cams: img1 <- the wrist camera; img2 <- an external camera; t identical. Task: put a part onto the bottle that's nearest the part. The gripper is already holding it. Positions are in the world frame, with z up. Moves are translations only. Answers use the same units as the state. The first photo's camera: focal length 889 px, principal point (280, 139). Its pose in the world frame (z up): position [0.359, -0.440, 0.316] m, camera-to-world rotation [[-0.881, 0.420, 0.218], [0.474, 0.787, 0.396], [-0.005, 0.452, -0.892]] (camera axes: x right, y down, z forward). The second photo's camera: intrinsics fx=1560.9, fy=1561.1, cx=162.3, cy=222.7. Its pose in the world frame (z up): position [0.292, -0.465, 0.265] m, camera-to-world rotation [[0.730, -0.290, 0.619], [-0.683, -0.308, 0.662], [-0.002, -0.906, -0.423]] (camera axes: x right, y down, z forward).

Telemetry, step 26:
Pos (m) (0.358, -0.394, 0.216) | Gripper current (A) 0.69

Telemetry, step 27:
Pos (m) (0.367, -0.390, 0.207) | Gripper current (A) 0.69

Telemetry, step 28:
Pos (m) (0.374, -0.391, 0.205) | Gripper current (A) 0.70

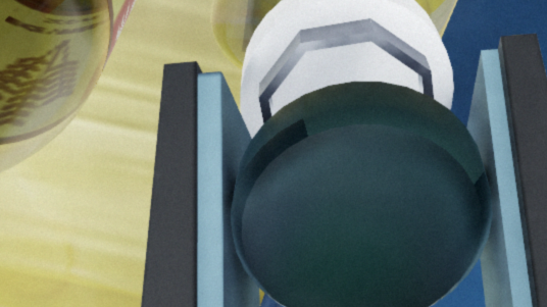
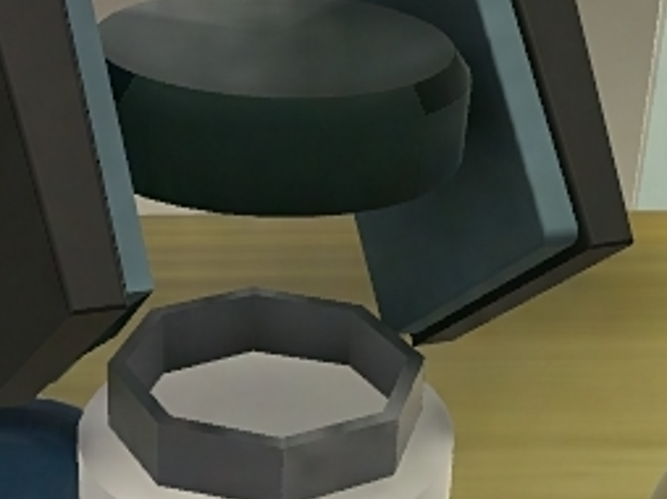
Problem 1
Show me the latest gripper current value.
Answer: 0.70 A

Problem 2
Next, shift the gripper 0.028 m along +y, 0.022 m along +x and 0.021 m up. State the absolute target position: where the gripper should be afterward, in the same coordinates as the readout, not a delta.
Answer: (0.396, -0.363, 0.226)

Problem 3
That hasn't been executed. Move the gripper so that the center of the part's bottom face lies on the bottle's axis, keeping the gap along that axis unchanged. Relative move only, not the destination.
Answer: (-0.001, -0.002, 0.000)

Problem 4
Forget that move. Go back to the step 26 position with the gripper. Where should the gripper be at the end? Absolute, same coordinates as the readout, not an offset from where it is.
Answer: (0.358, -0.394, 0.216)
